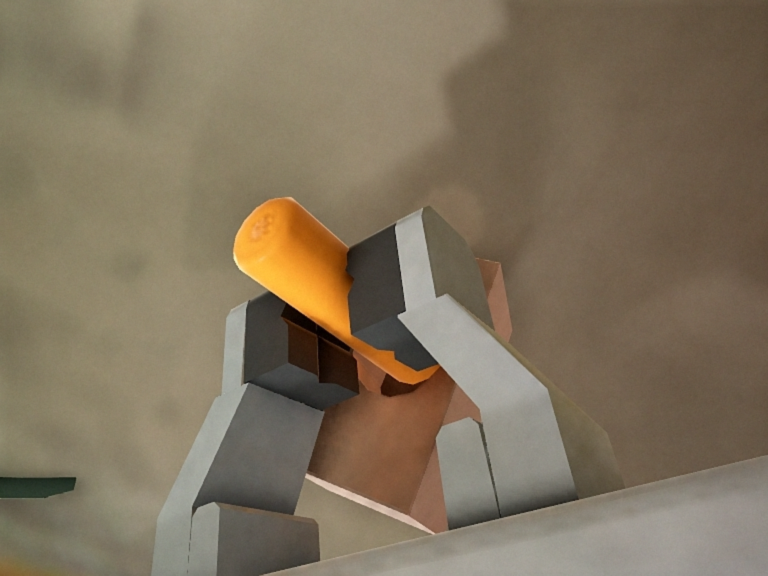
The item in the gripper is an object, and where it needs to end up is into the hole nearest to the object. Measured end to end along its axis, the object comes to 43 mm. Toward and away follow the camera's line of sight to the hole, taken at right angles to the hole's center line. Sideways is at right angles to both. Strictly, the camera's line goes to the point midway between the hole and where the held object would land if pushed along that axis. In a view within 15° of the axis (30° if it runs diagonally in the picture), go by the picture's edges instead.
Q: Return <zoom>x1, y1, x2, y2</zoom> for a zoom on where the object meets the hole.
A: <zoom>250, 130, 620, 500</zoom>
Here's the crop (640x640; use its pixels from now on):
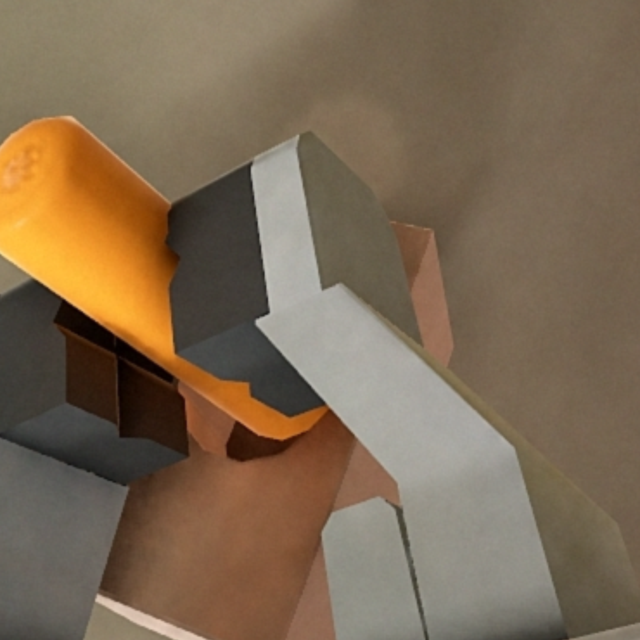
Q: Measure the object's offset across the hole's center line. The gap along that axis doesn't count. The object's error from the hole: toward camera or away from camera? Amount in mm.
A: Toward camera, 4.6 mm.
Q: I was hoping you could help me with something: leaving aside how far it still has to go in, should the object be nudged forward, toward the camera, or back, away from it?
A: back
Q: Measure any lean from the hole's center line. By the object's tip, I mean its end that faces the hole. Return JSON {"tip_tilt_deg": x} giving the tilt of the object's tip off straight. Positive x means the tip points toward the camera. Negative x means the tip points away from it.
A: {"tip_tilt_deg": 16}
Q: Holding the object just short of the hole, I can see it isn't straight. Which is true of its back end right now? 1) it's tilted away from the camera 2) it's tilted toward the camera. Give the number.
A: 1
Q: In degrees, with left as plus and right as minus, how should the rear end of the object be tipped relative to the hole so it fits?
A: -15°
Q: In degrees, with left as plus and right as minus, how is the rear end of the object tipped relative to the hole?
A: +15°
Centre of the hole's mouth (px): (251, 386)
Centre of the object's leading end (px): (297, 390)
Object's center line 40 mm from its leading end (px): (43, 190)
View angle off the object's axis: 43 degrees
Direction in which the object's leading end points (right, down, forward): [0.58, 0.50, 0.64]
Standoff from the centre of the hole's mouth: 2.5 mm
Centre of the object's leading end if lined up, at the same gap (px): (245, 377)
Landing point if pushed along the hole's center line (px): (301, 399)
